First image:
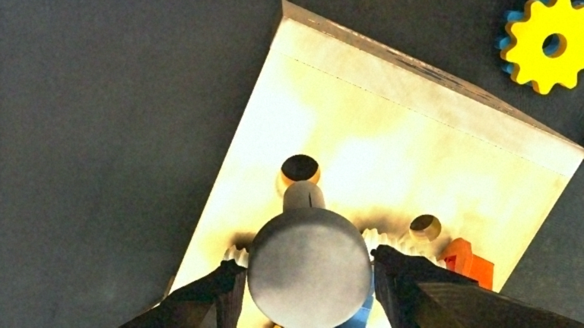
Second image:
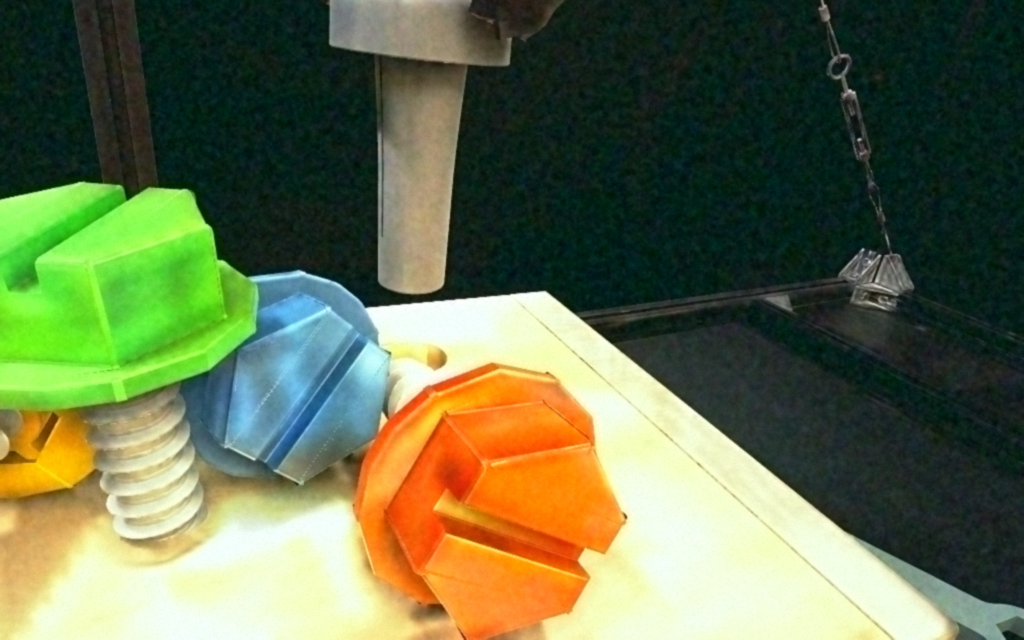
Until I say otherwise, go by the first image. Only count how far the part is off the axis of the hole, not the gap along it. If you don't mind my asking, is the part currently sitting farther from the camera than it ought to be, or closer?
farther
